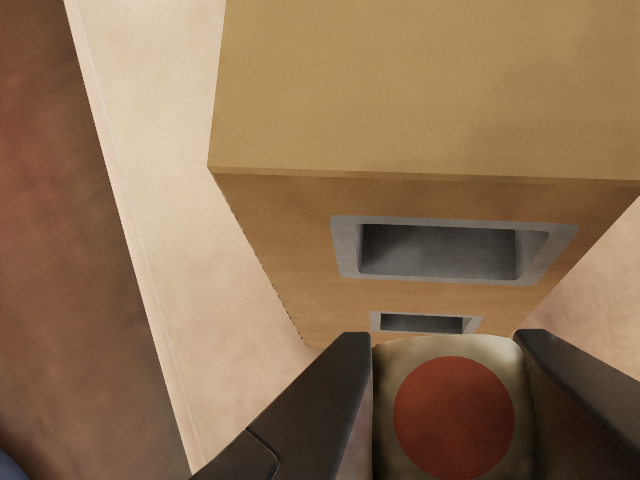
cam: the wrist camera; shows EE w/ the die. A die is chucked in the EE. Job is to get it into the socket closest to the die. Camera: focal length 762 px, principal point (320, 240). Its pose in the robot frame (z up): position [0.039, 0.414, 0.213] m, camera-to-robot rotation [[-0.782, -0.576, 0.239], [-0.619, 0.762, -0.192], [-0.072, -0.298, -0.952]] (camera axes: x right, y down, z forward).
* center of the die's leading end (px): (440, 345)
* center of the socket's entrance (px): (443, 254)
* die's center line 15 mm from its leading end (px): (448, 455)
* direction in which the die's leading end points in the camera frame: [-0.03, -0.96, 0.29]
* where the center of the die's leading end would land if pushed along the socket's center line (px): (442, 249)
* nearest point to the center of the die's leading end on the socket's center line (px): (442, 348)
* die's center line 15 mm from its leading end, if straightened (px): (438, 455)
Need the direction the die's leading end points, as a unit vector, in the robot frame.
[0.64, -0.77, 0.01]
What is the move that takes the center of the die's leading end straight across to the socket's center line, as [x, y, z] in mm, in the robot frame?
[-0.4, -0.3, -2.7]
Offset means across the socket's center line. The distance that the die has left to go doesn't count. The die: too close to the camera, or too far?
Too close
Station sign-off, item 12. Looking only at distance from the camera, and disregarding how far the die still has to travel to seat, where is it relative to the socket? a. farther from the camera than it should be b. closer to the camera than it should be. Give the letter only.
b
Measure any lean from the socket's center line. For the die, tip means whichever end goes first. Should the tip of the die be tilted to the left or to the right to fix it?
The tip should be tilted to the right.
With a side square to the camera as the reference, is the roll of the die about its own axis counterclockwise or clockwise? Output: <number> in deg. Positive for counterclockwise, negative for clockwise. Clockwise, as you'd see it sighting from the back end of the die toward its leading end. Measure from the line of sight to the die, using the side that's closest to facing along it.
-5
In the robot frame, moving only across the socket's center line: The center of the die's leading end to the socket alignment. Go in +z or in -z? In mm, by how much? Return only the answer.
-z, 2.7 mm
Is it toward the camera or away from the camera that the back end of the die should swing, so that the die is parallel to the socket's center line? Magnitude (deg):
toward, 1°
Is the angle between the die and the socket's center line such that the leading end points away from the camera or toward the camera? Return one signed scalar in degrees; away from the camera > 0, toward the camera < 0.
-1
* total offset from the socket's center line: 2.8 mm
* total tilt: 5°
